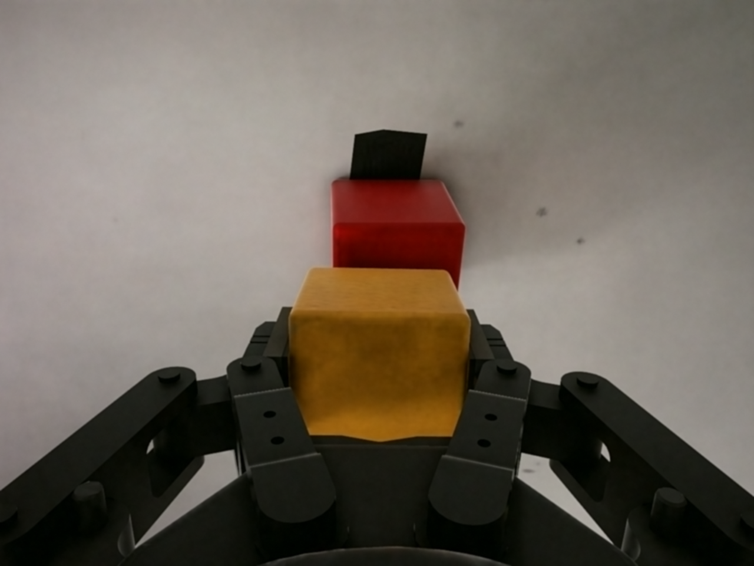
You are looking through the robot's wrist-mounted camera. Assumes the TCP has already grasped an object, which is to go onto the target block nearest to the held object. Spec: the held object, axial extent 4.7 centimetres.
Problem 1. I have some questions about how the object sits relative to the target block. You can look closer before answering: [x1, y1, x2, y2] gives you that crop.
[220, 120, 650, 550]
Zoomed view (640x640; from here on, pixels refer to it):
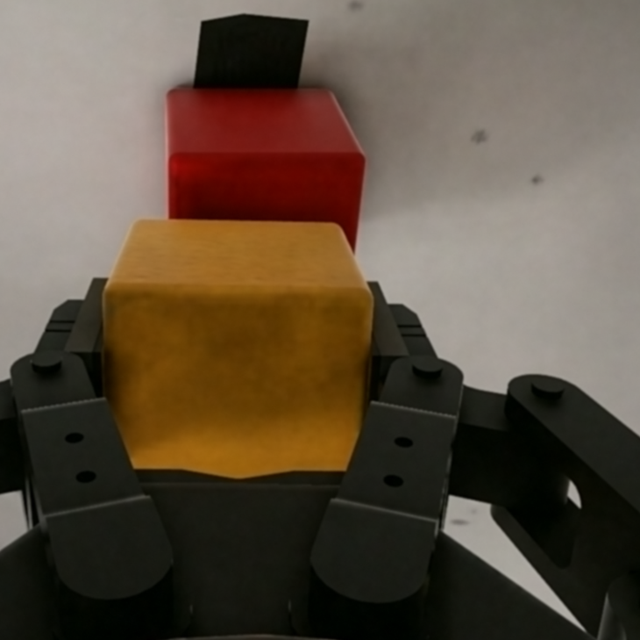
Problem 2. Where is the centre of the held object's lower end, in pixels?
[234, 317]
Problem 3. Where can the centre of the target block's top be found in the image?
[264, 245]
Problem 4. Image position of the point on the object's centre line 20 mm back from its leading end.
[234, 352]
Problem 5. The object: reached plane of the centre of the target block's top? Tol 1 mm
No
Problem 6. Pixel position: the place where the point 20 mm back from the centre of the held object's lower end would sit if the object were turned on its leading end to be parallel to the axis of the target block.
[242, 371]
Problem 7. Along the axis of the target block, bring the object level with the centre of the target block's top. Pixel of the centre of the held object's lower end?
[228, 277]
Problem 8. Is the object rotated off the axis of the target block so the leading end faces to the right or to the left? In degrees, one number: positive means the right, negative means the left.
2
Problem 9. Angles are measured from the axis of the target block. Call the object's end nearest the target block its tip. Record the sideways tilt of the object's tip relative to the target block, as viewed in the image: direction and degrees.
Right, 2°
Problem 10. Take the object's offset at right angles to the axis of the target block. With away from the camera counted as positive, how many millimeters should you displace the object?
-7 mm
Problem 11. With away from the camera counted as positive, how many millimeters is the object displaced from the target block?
7 mm
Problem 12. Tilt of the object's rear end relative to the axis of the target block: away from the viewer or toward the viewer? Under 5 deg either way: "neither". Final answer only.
Toward
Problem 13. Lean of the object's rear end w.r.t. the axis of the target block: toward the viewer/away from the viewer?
Toward
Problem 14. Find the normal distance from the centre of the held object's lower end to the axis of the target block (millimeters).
12 mm
